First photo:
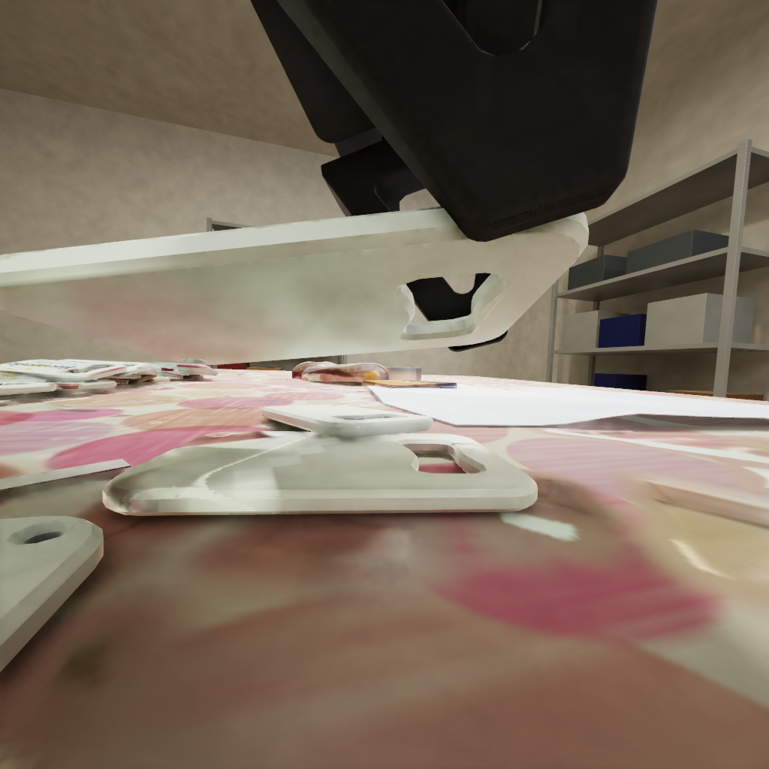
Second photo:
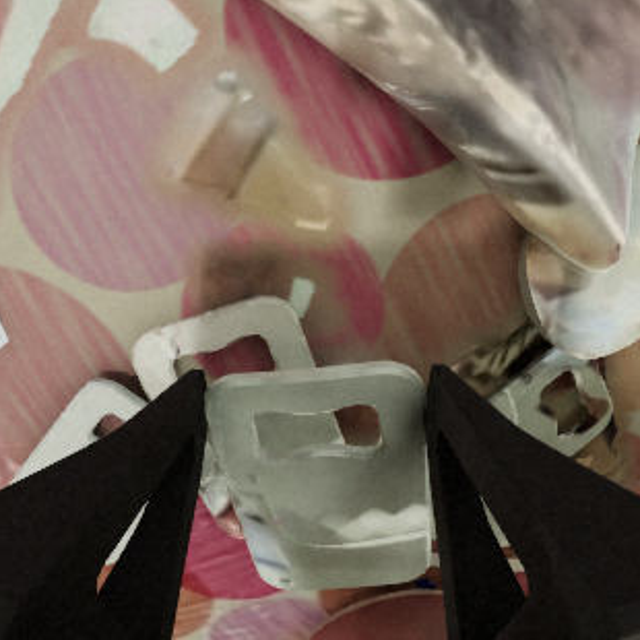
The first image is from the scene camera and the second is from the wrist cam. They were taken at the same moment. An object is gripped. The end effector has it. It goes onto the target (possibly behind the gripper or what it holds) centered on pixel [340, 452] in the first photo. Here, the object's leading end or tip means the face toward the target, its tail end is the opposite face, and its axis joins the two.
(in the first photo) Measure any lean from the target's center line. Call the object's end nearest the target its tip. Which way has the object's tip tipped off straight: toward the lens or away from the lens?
Toward the lens, by 13°.
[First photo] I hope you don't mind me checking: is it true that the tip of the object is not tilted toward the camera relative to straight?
No
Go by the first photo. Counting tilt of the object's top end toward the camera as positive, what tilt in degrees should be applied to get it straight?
13°
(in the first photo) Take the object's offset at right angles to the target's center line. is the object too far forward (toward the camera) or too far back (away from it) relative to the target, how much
too far forward, 16 mm
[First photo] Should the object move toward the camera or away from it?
away
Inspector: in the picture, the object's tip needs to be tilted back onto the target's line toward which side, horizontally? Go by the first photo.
Left
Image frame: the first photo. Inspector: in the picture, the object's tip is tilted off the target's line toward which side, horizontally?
Right
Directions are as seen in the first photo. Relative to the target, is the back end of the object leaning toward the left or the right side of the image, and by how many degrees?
Toward the left side, 3 degrees
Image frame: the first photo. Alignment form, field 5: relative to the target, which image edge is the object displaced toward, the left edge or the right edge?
Left edge
